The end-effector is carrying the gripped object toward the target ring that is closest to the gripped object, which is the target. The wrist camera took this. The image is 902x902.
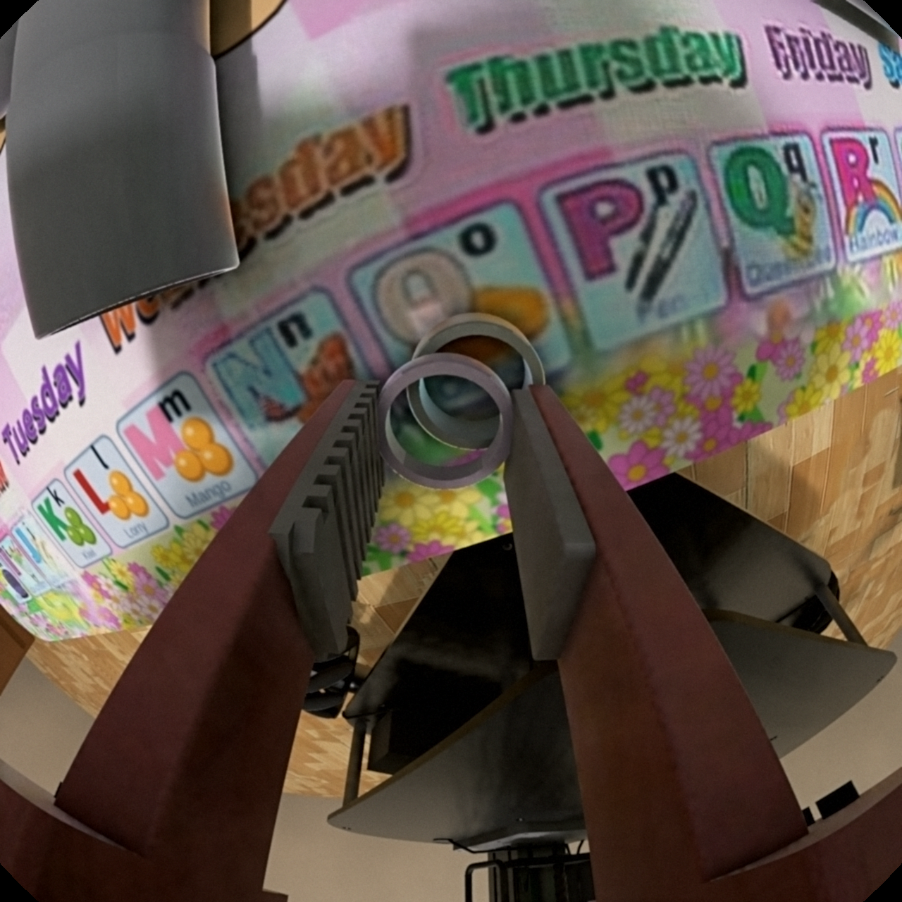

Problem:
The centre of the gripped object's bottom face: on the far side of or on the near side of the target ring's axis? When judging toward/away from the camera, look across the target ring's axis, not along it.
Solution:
far side
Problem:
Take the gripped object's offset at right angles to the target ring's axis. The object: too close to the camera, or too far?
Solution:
Too far
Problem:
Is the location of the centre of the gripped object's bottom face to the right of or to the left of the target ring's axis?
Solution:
left
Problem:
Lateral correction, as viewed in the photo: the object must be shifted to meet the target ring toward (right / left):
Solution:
Right
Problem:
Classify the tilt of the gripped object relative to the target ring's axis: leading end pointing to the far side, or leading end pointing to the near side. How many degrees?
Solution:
far side, 1°
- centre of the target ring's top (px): (476, 389)
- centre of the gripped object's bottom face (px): (444, 418)
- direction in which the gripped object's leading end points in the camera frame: [0.01, -0.48, 0.88]
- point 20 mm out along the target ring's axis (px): (484, 444)
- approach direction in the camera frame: [0.00, -0.49, 0.87]
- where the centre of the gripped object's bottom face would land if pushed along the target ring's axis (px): (444, 414)
